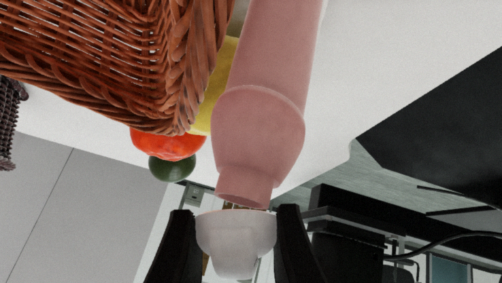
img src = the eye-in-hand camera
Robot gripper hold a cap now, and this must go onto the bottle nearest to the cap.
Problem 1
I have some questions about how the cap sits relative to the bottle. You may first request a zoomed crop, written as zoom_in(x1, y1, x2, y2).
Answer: zoom_in(180, 163, 300, 283)
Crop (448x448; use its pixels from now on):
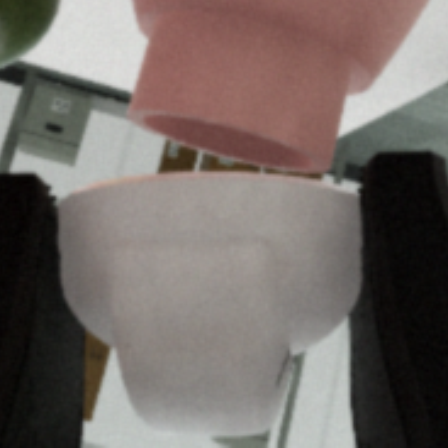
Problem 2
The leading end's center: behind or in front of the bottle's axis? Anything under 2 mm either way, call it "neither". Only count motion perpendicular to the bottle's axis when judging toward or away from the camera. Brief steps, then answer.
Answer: Leading end at (214, 200), bottle at (228, 143)
Gap along the axis ≈ 4.7 mm
Pushed straight on, it lands at (226, 150)
Its miss has a component of 7.0 px away from the viewer
Scale that way ≈ 1.72 px/mm
Offset = 7.0 / 1.72 = 4.1 mm
So: Behind
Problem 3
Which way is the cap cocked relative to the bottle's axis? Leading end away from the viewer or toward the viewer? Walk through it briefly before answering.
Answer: If it were straight, the cap would be seen about 84° from end-on
It's seen about 80° from end-on
Its tail end leans 84 - 80 = 4° toward the viewer, so its leading end points away from the viewer
So: Away
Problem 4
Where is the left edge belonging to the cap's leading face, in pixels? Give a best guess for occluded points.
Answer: (59, 198)
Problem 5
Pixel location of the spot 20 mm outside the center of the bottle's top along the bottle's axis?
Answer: (168, 378)
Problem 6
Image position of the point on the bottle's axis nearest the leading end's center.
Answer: (215, 194)
